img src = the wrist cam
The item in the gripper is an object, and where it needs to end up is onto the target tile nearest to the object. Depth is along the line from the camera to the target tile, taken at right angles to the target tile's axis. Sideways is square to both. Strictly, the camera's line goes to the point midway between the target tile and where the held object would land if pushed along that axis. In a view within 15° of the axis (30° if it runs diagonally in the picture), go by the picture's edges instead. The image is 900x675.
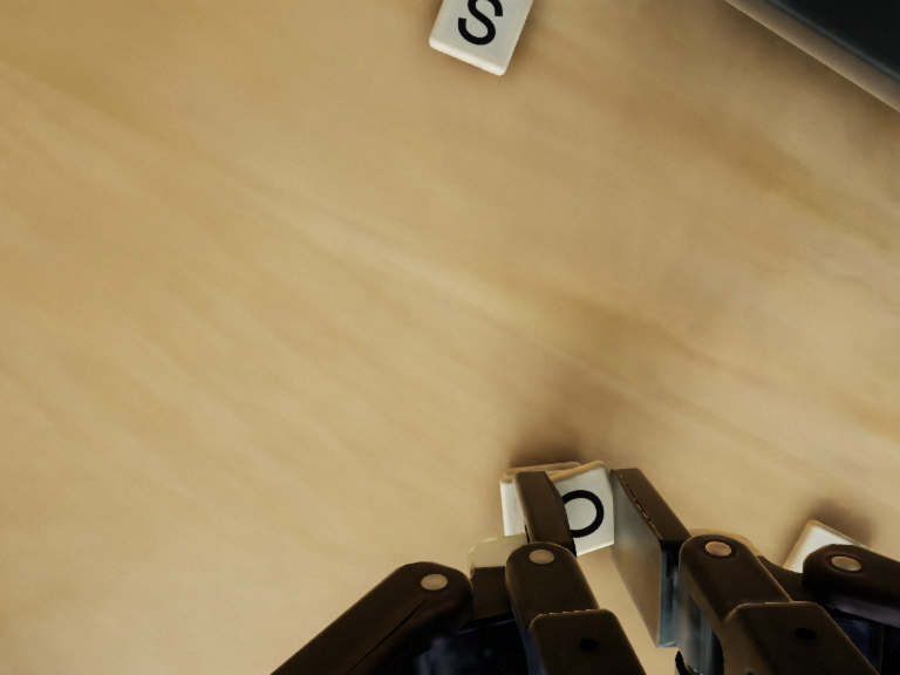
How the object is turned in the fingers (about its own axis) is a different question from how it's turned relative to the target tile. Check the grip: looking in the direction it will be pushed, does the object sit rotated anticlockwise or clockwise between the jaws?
It sits rotated anticlockwise between the jaws.
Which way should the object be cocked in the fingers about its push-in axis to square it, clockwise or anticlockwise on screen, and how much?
clockwise, 16°
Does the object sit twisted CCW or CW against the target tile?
It sits twisted 13° CCW.
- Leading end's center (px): (574, 508)
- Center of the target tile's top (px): (544, 515)
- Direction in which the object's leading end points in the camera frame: [-0.03, -0.06, 1.00]
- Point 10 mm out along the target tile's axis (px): (552, 530)
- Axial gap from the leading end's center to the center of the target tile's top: 2 mm
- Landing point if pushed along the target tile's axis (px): (573, 505)
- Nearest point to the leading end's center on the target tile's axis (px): (546, 518)
